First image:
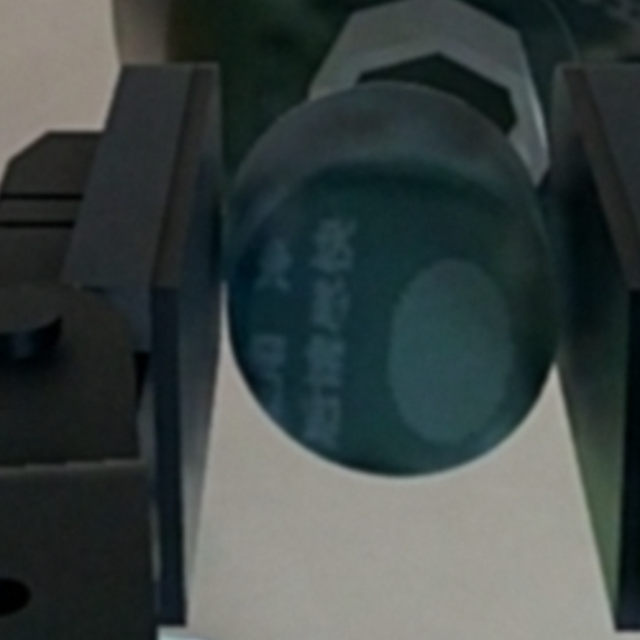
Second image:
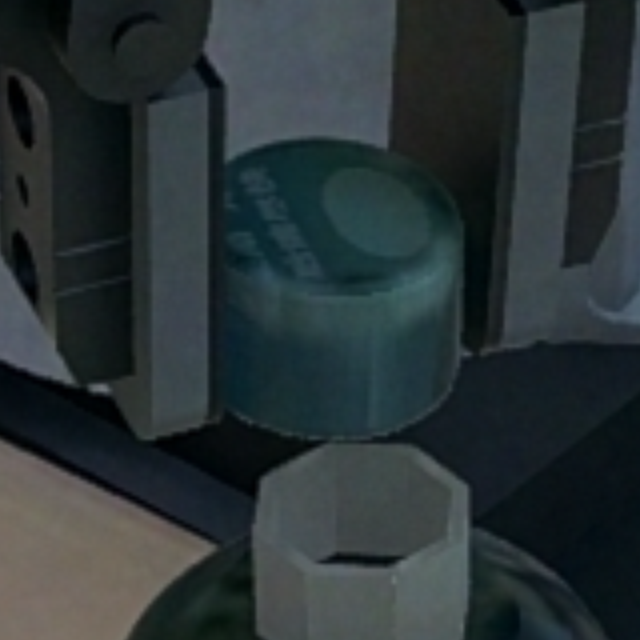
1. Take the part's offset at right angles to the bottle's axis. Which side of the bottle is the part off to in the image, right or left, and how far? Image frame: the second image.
Left, 3 mm

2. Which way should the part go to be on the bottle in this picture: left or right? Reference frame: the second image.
right

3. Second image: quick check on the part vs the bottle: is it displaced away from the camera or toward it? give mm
toward the camera, 1 mm

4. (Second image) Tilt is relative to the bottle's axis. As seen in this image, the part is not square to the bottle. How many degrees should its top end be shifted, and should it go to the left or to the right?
3 degrees, to the left
